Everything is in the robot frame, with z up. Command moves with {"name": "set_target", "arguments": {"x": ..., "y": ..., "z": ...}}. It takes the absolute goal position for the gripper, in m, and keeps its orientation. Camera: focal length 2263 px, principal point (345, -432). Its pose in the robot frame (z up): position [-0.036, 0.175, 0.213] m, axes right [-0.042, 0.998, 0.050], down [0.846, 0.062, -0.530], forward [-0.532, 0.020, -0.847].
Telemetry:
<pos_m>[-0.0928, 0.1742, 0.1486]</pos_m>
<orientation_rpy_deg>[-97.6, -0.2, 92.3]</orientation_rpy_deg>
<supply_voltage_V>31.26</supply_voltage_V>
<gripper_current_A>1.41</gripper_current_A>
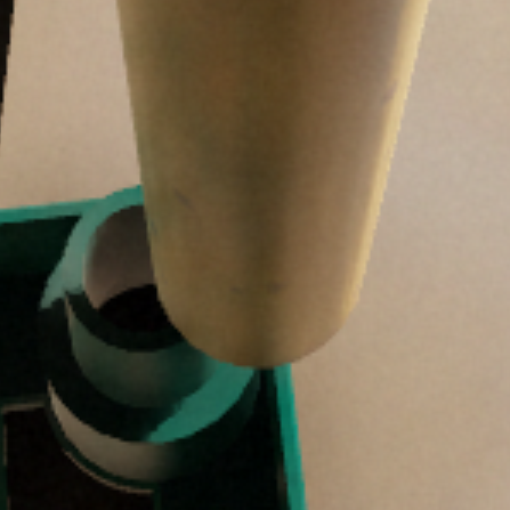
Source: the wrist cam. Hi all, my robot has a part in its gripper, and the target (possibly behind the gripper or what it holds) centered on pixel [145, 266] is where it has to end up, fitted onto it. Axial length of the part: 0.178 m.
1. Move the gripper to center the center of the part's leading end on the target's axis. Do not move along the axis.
{"name": "set_target", "arguments": {"x": -0.0926, "y": 0.1635, "z": 0.1486}}
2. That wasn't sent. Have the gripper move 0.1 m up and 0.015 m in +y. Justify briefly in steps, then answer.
Now at [-0.0928, 0.1742, 0.1486]
Move by [0.0000, 0.0150, 0.1000]
x: -0.0928 + 0.0000 = -0.0928
y: 0.1742 + 0.0150 = 0.1892
z: 0.1486 + 0.1000 = 0.2486
So: {"name": "set_target", "arguments": {"x": -0.0928, "y": 0.1892, "z": 0.2486}}
